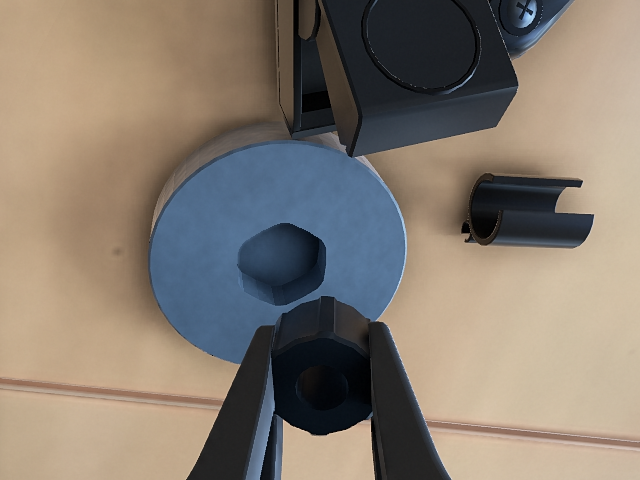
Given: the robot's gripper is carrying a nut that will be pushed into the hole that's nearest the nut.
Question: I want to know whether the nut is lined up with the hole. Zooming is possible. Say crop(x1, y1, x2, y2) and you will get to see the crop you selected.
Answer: crop(170, 150, 460, 440)
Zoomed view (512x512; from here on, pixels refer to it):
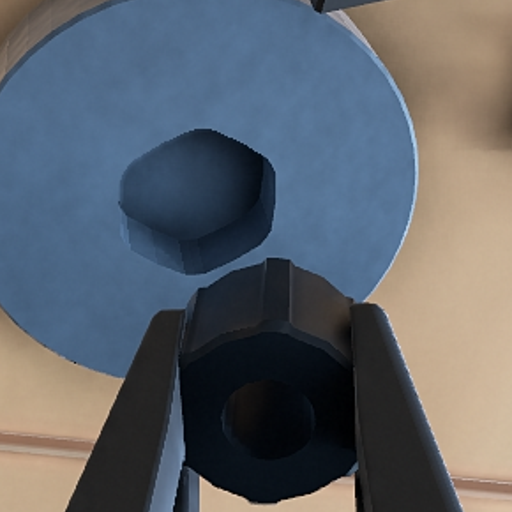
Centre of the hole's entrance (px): (198, 204)
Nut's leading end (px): (272, 339)
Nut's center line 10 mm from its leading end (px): (270, 388)
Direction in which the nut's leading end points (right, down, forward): [0.03, -0.35, 0.94]
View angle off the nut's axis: 30°
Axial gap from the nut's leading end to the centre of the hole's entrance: 3.09 cm
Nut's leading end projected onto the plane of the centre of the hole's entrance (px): (232, 204)
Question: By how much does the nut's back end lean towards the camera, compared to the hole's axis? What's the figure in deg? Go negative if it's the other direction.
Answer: 10
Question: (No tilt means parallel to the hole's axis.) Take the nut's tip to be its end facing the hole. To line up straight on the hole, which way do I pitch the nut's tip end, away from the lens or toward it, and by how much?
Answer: Toward the lens, 10°
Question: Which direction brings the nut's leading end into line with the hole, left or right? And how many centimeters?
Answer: 0.45 cm left
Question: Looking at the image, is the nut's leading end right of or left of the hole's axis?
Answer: Right
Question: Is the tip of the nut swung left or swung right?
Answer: It's swung right.
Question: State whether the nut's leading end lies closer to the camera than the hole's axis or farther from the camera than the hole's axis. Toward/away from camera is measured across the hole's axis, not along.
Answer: Farther
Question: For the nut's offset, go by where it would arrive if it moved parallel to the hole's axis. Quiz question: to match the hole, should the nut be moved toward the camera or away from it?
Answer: Toward it
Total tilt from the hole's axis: 14°
